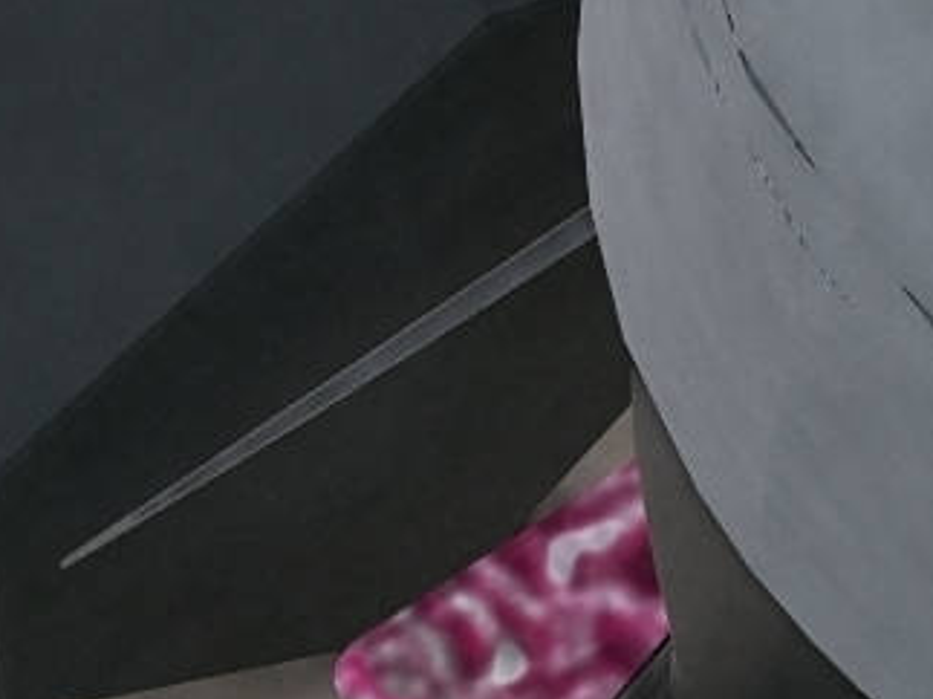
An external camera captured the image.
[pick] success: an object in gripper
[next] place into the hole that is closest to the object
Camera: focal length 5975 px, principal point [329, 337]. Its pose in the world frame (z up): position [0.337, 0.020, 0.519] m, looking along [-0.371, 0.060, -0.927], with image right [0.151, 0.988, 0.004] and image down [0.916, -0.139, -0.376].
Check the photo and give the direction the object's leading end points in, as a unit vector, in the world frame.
[-0.89, -0.45, 0.01]
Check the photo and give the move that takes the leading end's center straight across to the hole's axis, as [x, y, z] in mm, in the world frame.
[1.2, -2.4, 2.8]
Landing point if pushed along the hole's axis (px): [484, 305]
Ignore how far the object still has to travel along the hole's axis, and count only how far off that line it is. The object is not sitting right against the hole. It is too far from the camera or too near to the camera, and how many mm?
Too far from the camera, by 3.4 mm.
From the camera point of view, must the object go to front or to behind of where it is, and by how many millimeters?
To front, 3.4 mm
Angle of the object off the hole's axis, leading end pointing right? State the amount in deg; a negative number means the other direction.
1
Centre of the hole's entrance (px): [459, 309]
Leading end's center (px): [615, 471]
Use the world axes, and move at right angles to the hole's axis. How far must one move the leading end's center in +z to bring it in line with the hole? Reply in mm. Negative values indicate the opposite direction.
2.8
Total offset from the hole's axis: 3.9 mm
